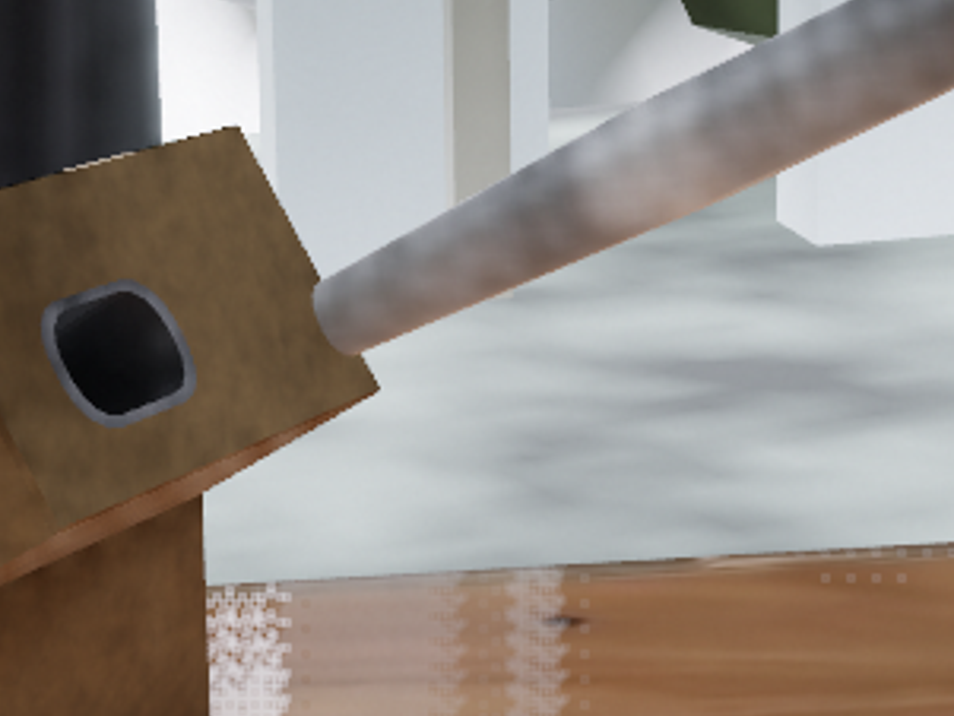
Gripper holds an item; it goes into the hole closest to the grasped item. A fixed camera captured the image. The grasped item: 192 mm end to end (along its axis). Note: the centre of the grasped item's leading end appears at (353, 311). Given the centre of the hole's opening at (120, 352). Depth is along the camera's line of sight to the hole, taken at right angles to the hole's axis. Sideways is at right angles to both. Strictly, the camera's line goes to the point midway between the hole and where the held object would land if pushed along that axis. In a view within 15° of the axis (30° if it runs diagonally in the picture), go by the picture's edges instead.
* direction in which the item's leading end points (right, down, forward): [-0.69, 0.31, 0.65]
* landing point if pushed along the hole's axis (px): (197, 405)

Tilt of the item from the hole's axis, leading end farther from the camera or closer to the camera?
farther

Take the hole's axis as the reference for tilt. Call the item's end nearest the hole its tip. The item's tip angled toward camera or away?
away

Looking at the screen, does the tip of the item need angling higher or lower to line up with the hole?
Lower

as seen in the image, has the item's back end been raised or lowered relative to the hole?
it's been lowered.
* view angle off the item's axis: 54.6°
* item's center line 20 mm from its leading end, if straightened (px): (567, 183)
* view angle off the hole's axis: 55.5°

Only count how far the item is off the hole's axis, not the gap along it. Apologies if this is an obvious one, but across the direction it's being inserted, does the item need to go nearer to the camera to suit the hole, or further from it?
nearer

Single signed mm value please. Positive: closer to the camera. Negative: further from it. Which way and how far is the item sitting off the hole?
-5.1
